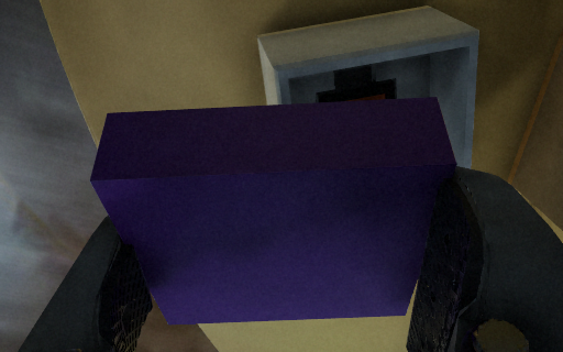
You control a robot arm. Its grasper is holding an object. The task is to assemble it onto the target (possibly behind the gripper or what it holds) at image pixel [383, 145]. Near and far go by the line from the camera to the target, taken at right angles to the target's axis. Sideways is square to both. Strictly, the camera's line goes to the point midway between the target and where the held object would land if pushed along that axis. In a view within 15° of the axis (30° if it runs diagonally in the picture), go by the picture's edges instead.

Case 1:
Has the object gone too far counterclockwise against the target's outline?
No
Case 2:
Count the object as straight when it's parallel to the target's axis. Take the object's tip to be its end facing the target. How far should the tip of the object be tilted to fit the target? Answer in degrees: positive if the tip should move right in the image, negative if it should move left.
-17°
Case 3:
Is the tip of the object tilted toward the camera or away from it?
toward
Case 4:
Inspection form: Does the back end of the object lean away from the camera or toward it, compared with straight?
The back end leans 17° away from the camera.
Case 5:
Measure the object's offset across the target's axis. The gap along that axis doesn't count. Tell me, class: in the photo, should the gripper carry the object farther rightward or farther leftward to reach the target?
It should carry it farther rightward.
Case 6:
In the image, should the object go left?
No
